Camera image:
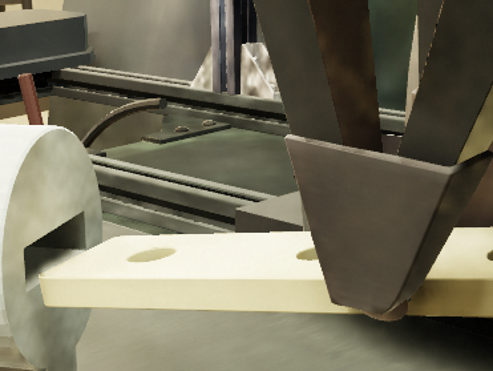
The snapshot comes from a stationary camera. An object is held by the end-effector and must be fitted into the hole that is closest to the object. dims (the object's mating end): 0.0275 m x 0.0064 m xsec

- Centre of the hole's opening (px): (56, 249)
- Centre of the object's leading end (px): (77, 270)
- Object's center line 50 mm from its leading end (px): (292, 270)
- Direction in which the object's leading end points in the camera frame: [-0.79, -0.01, 0.61]
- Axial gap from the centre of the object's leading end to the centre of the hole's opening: 5 mm
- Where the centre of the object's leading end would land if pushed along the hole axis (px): (56, 268)
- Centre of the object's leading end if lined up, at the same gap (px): (77, 251)
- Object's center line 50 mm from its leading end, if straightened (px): (317, 289)

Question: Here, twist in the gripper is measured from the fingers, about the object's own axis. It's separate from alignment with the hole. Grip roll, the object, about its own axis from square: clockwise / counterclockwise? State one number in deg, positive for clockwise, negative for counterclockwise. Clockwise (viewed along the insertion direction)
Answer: -3

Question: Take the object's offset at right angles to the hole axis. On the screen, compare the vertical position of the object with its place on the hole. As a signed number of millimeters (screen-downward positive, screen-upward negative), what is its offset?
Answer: +4 mm

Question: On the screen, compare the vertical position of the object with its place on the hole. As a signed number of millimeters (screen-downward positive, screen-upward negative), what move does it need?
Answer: -4 mm

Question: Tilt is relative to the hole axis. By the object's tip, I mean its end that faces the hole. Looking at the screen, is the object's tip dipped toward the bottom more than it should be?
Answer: Yes

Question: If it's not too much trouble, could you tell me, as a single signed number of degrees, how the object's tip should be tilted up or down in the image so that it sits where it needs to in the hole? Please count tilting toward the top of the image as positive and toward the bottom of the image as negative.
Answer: +4°

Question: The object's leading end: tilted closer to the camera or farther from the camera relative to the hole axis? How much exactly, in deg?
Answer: Farther, 15°

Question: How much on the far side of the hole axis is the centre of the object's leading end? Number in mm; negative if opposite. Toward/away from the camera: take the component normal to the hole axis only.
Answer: 1

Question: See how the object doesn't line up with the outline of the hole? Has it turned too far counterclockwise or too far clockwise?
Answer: counterclockwise
